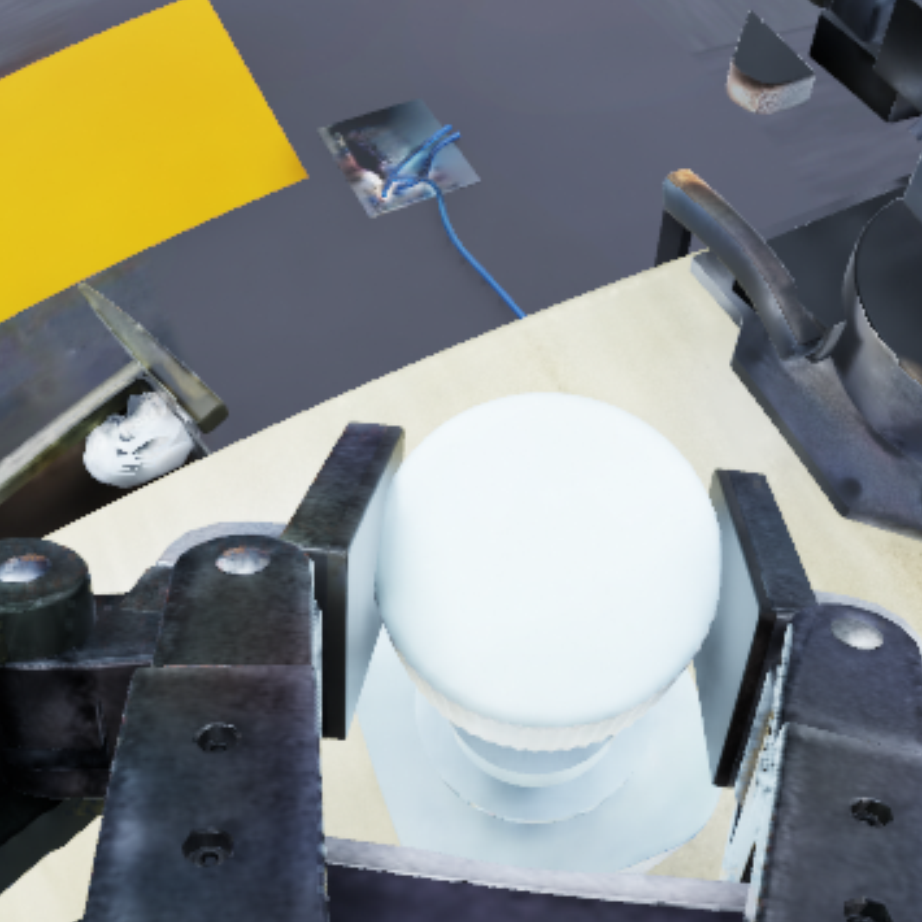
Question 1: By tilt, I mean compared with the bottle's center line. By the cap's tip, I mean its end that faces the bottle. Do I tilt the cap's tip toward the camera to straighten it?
Yes.
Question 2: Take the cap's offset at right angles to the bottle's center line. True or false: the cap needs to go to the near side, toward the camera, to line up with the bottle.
True
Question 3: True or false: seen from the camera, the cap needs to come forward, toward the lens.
True
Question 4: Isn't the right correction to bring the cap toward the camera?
Yes
